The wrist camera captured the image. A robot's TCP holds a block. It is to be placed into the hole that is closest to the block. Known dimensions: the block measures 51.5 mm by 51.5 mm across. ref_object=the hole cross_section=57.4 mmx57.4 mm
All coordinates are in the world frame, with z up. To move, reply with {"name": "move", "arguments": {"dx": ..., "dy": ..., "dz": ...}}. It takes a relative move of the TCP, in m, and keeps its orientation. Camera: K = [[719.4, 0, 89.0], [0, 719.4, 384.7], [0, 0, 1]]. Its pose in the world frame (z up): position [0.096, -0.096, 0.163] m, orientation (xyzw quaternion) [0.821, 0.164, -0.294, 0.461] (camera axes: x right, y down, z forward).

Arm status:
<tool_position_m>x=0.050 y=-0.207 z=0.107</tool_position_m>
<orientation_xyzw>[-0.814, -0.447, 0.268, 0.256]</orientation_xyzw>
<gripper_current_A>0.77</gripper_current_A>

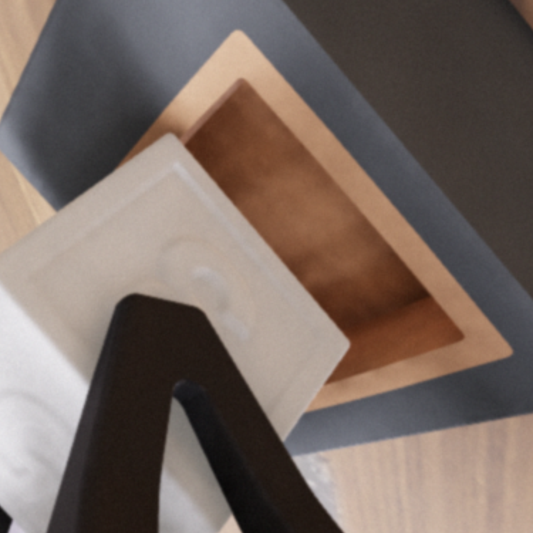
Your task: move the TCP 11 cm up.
{"name": "move", "arguments": {"dx": 0.000, "dy": 0.000, "dz": 0.110}}

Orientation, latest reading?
[-0.814, -0.447, 0.268, 0.256]

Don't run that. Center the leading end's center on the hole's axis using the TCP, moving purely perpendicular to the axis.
{"name": "move", "arguments": {"dx": 0.011, "dy": 0.010, "dz": 0.000}}
